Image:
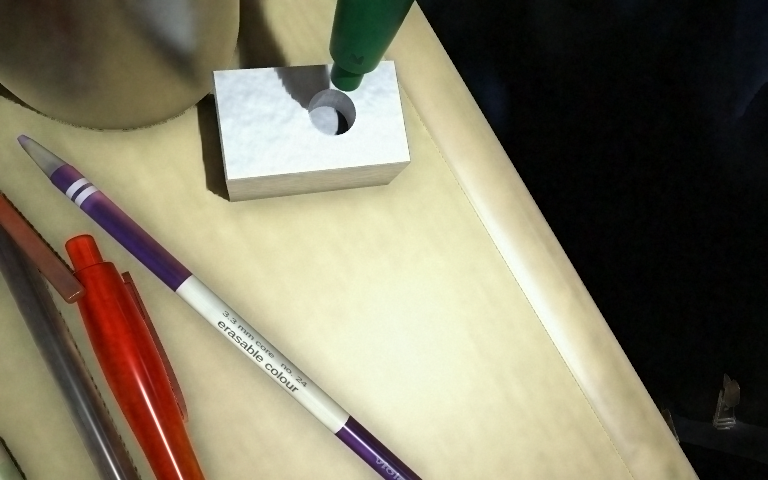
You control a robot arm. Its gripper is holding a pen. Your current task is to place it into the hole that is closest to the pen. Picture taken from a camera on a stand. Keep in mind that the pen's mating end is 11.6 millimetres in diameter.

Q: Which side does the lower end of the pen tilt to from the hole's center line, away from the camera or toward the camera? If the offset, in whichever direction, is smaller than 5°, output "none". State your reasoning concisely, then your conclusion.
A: If it were straight, the pen would be seen about 24° from end-on
It's seen about 41° from end-on
Its upper end leans 41 - 24 = 17° away from the camera, so its lower end points toward the camera
Answer: Toward
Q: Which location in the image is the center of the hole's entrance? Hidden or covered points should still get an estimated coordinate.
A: [332, 112]
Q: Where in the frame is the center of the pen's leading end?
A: [344, 81]
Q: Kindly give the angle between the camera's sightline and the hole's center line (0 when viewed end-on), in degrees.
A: 21
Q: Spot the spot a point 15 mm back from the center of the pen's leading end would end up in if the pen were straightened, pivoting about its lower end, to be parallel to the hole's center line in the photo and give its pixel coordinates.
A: [355, 51]
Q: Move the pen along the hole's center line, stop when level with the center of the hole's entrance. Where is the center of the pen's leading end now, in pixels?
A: [332, 113]
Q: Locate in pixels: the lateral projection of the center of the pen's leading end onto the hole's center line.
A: [344, 80]
